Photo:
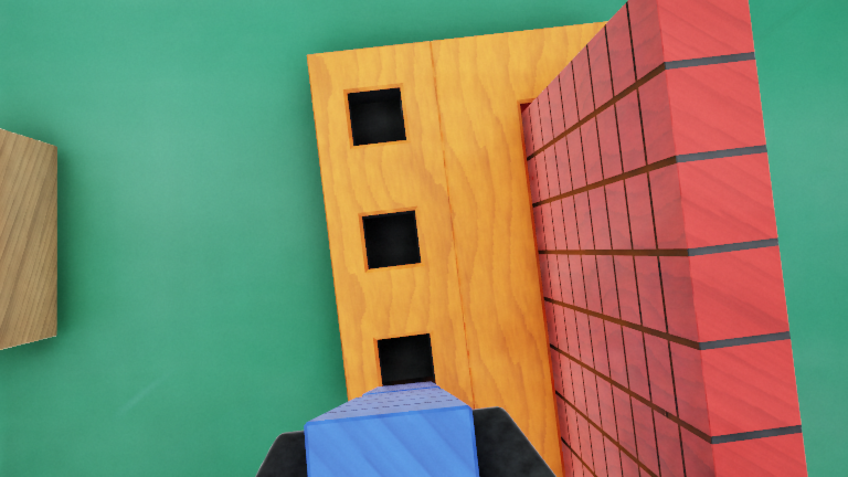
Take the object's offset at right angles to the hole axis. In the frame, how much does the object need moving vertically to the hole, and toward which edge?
7.7 mm, toward the top edge

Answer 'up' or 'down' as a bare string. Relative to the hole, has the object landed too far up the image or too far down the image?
down

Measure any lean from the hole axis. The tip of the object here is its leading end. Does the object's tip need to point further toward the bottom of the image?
No

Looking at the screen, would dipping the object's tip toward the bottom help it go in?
No

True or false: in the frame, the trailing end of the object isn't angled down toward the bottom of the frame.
True
